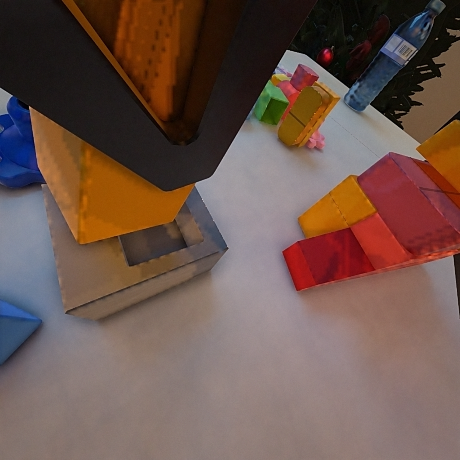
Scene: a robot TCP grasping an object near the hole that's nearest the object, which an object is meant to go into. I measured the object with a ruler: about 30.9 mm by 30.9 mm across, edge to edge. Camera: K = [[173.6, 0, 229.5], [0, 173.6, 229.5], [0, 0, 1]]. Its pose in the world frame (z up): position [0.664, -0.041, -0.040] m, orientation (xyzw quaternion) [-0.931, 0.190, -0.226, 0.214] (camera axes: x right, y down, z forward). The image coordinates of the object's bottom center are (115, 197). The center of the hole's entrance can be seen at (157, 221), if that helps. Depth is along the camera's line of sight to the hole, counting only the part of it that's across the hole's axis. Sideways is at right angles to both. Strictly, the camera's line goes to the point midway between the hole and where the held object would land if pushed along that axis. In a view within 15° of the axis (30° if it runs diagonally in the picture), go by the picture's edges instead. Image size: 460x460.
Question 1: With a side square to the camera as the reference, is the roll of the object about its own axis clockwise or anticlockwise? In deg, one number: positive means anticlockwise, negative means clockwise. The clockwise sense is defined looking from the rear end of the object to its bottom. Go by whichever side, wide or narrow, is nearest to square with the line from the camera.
30
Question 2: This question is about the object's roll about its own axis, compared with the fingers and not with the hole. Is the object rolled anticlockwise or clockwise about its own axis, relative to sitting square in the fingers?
Anticlockwise
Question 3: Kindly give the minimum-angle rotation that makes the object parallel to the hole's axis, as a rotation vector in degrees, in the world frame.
[1, -17, 0]
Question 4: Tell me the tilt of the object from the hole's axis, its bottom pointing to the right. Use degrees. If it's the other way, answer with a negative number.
-17
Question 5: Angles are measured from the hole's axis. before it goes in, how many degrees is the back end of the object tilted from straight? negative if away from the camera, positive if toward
-4°
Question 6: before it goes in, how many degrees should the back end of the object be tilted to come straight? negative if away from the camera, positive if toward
+4°
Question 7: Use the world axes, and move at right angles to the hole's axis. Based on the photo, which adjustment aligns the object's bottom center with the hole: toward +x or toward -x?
+x
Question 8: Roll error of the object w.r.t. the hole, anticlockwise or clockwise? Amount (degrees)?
Anticlockwise, 10°
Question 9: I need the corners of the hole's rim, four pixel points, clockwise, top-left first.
(105, 200), (178, 188), (204, 241), (127, 267)
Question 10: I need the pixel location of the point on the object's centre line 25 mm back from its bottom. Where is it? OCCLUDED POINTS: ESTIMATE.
(129, 134)
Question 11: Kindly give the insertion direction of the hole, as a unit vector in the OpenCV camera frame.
[-0.34, 0.49, 0.81]
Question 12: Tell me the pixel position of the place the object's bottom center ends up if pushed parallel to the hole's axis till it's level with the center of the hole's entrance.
(120, 216)
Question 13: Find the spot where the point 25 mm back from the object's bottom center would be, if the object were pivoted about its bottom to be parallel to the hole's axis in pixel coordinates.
(95, 131)
